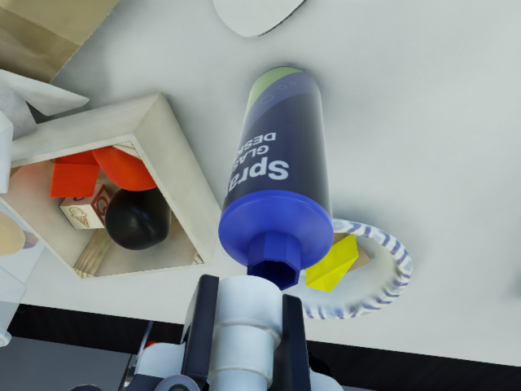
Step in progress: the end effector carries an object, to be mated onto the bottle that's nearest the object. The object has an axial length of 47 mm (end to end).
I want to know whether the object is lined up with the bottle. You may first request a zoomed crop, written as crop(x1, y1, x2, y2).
crop(160, 191, 360, 391)
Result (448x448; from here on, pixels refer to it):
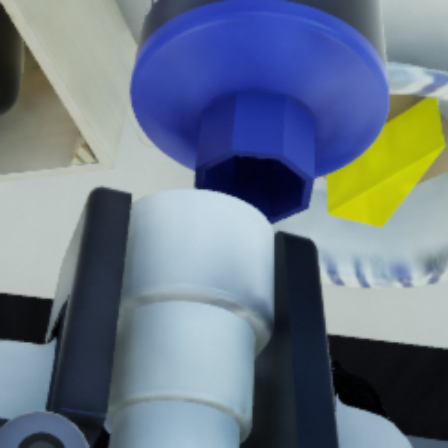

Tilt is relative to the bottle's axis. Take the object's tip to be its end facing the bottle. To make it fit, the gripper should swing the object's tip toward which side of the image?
Right

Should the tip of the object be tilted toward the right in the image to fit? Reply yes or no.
yes

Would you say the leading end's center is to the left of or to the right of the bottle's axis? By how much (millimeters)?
left, 9 mm

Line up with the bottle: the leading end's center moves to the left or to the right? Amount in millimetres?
right, 9 mm

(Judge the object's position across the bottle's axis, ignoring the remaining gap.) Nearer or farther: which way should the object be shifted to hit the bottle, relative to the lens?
Nearer

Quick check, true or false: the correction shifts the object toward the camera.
True
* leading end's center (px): (193, 236)
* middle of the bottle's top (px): (253, 189)
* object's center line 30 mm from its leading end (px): (178, 421)
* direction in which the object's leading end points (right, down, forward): [0.04, -0.65, 0.76]
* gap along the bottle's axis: 10 mm
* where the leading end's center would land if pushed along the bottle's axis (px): (199, 190)
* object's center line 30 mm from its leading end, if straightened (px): (170, 421)
